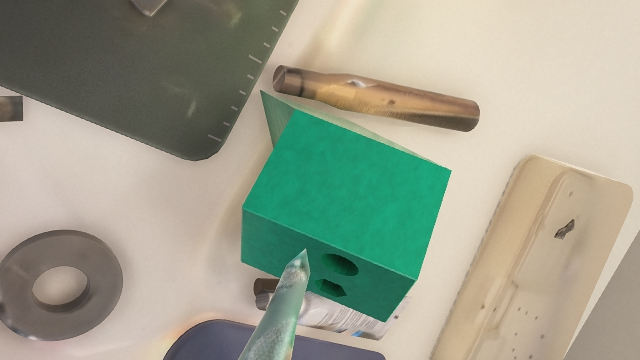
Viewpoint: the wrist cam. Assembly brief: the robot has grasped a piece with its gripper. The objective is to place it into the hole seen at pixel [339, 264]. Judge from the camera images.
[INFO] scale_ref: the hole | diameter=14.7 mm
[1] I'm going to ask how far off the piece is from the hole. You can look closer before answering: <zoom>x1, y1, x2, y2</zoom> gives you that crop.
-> <zoom>150, 40, 470, 360</zoom>
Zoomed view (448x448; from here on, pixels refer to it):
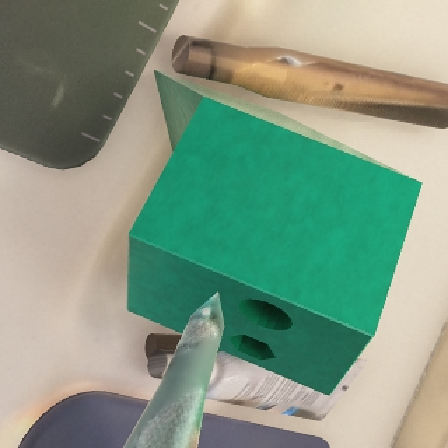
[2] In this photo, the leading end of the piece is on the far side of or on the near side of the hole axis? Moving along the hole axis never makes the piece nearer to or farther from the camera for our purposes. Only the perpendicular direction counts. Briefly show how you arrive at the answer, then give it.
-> Leading end at (218, 291), hole at (265, 314)
Gap along the axis ≈ 7.9 mm
Pushed straight in, it lands at (230, 263)
Its miss has a component of 33.0 px to the near side
Scale that way ≈ 1.77 px/mm
Offset = 33.0 / 1.77 = 18.6 mm
Answer: near side
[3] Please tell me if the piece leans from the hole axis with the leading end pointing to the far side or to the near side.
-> far side
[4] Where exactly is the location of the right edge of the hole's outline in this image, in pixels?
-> (291, 326)
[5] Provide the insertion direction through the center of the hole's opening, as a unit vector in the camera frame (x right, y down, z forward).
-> [0.36, -0.77, 0.53]
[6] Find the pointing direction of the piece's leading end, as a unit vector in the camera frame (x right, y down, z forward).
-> [0.26, -0.69, 0.68]
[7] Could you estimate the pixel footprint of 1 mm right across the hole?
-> 3.9
